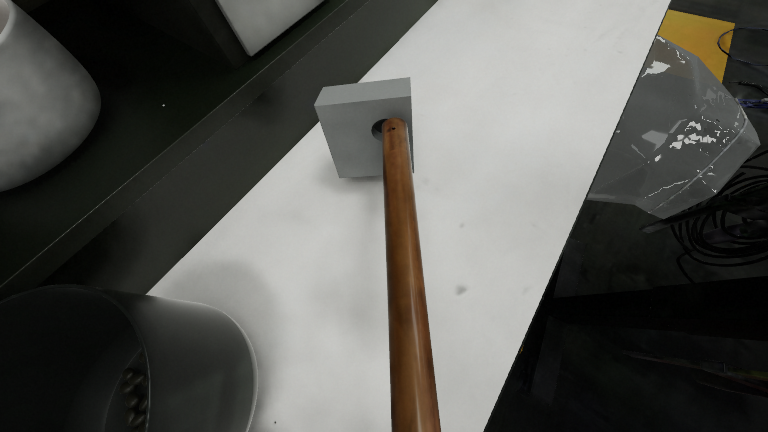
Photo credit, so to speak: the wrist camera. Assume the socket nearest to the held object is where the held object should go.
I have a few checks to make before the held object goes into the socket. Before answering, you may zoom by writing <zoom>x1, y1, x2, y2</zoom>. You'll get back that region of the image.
<zoom>360, 80, 470, 190</zoom>
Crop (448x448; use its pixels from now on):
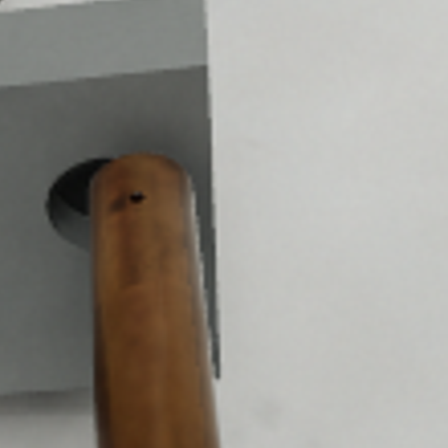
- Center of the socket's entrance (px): (110, 207)
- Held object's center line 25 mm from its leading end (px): (145, 272)
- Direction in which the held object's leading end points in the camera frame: [-0.01, -0.76, 0.65]
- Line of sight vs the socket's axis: 30°
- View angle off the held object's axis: 29°
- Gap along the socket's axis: 2.3 mm
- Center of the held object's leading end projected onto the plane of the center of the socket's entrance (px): (140, 176)
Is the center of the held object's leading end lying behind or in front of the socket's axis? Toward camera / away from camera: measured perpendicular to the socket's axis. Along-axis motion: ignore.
In front
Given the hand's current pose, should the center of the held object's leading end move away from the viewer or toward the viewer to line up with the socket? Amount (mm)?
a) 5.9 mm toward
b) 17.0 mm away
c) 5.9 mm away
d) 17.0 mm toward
c
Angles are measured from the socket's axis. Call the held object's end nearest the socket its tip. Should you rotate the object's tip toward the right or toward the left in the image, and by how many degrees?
Toward the right, 3°
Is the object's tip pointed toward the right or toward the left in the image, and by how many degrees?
Toward the left, 3°
